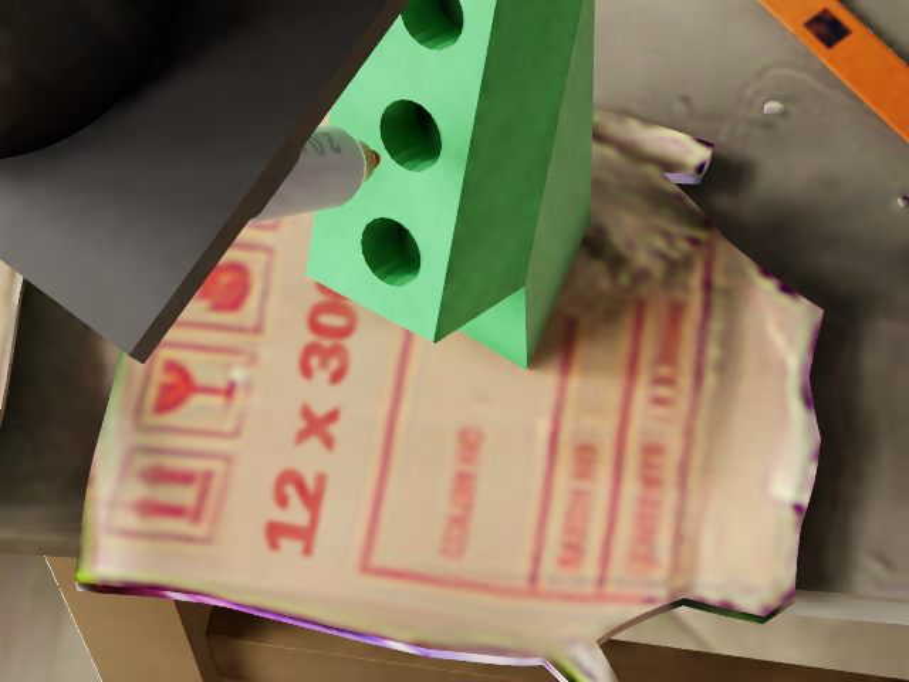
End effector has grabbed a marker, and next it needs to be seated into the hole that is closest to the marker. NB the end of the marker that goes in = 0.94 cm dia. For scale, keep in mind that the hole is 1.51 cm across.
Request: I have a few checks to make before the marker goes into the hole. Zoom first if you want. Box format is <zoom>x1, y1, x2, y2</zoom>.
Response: <zoom>200, 50, 460, 310</zoom>
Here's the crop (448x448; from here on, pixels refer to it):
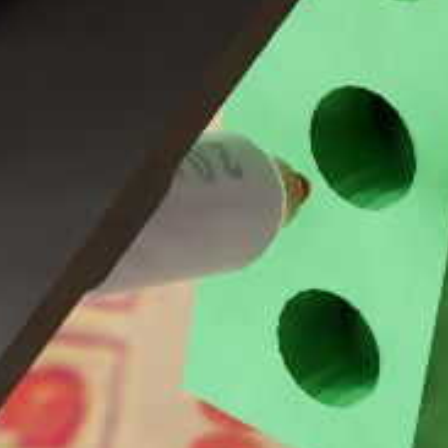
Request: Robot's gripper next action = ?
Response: Swing the marker's rear end 9° toward the bottom of the picture and 15° to the far side, pivoting on its leading end. Then slide it straight in.
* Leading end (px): (304, 187)
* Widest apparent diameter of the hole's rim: 131 px
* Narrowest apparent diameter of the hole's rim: 97 px
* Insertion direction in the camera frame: [0.57, -0.37, 0.73]
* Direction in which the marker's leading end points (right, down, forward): [0.45, -0.14, 0.88]
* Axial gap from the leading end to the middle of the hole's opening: 10 mm
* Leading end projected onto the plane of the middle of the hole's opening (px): (355, 159)
